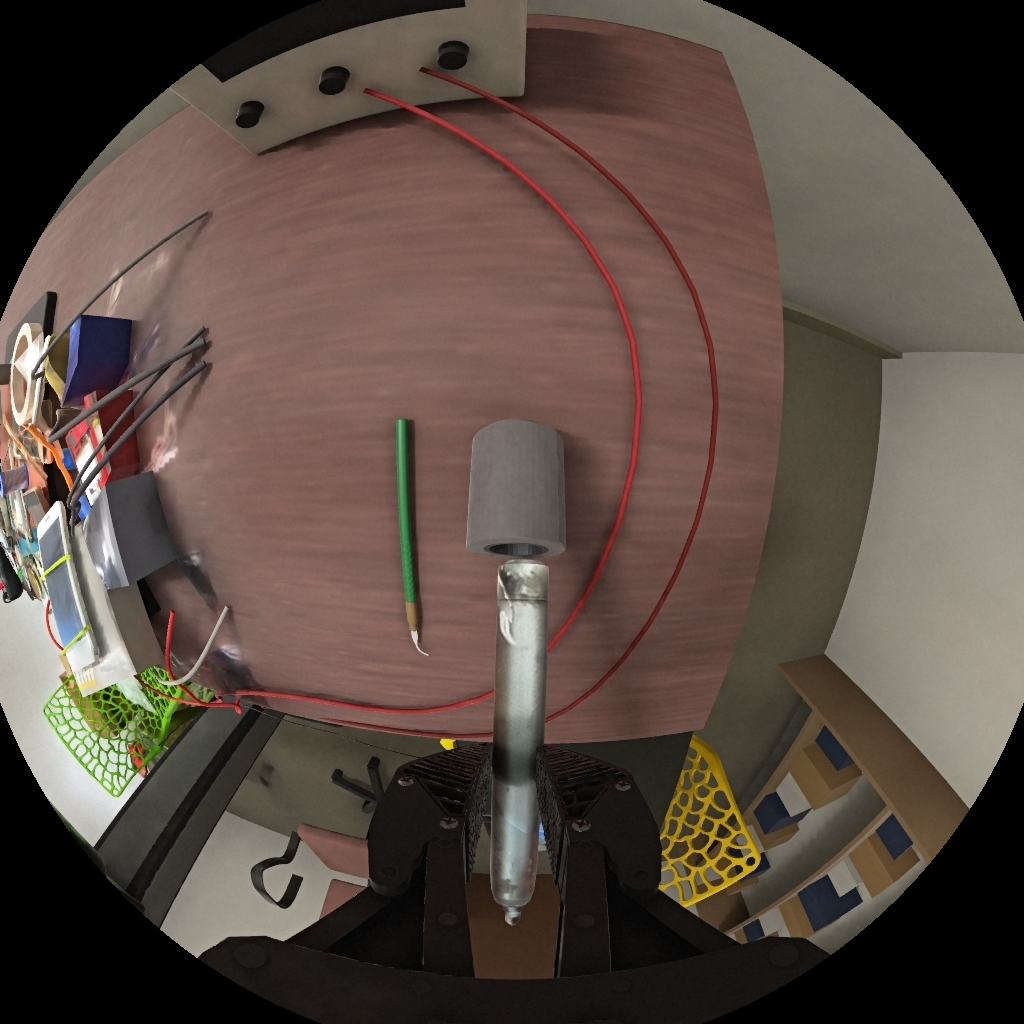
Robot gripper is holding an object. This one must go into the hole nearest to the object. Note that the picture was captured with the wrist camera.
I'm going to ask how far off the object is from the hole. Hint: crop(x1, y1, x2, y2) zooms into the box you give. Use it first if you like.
crop(390, 460, 660, 730)
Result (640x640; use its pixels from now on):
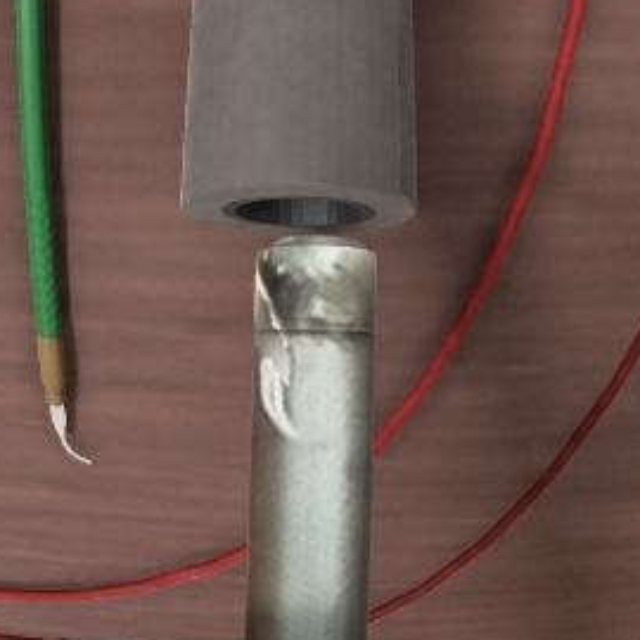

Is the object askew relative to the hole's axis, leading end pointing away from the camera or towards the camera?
towards

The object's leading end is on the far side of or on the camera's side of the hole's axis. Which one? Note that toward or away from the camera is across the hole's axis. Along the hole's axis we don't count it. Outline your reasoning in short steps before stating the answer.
Leading end at (317, 241), hole at (298, 213)
Gap along the axis ≈ 4.2 mm
Pushed straight in, it lands at (317, 219)
Its miss has a component of 5.9 px away from the camera
Scale that way ≈ 1.14 px/mm
Offset = 5.9 / 1.14 = 5.2 mm
=> far side
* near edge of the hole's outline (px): (298, 198)
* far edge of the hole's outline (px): (299, 225)
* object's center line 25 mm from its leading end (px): (313, 380)
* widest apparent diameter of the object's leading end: 107 px
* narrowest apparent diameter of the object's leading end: 15 px
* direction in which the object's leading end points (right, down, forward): [0.03, -0.96, 0.27]
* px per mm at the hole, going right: 5.7
